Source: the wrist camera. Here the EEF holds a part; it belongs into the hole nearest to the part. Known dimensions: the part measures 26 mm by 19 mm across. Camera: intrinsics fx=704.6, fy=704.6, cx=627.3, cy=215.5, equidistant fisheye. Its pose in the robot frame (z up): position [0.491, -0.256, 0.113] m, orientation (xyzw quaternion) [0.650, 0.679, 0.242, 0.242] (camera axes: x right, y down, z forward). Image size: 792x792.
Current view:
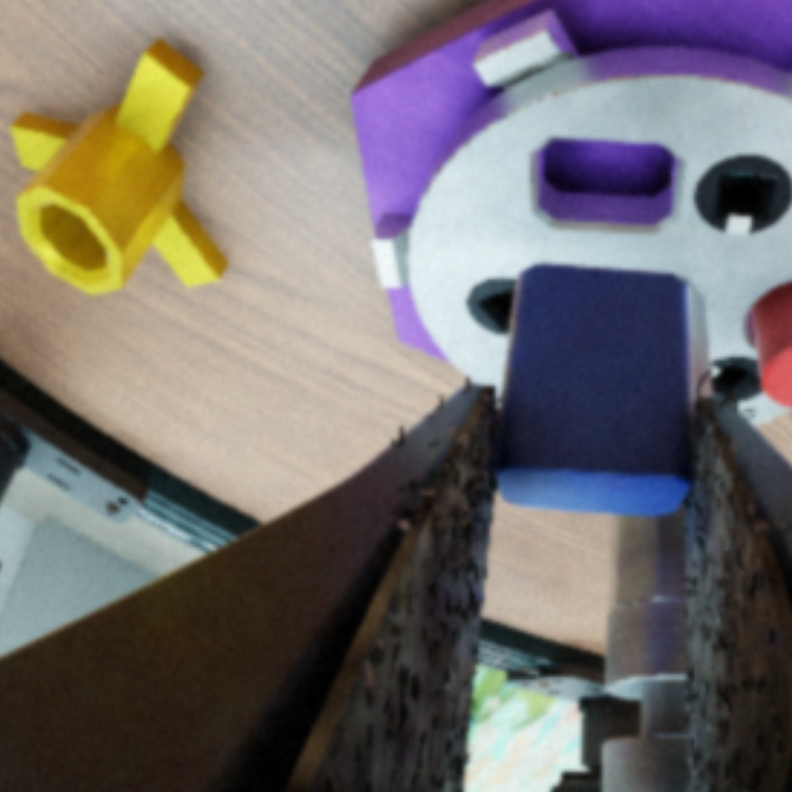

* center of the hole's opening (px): x=606, y=188
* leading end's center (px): x=601, y=298
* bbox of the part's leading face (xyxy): [517, 256, 694, 334]
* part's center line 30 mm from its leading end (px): x=592, y=482
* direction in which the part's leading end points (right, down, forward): [0.02, -0.77, 0.64]
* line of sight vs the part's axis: 57.2°
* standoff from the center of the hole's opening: 33.0 mm
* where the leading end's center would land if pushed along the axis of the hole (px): x=609, y=173
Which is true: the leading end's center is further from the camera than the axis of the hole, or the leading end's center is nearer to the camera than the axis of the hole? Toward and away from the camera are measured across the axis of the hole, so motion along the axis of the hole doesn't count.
nearer
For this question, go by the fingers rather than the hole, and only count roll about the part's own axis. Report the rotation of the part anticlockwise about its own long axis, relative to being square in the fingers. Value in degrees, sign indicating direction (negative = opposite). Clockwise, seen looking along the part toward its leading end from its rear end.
-1.9
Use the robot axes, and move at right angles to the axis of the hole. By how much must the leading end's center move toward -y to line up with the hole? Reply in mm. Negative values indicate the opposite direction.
0.5
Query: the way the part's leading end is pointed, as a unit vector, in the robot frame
[-0.18, 0.00, -0.98]
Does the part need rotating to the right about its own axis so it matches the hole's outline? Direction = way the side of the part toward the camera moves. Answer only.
no
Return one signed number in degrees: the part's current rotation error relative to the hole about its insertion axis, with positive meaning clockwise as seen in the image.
2.5
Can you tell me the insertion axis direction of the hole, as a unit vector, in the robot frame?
[0.00, 0.00, -1.00]
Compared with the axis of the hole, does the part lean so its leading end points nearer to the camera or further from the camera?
nearer
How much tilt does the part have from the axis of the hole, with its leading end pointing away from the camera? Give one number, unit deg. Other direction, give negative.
-10.4
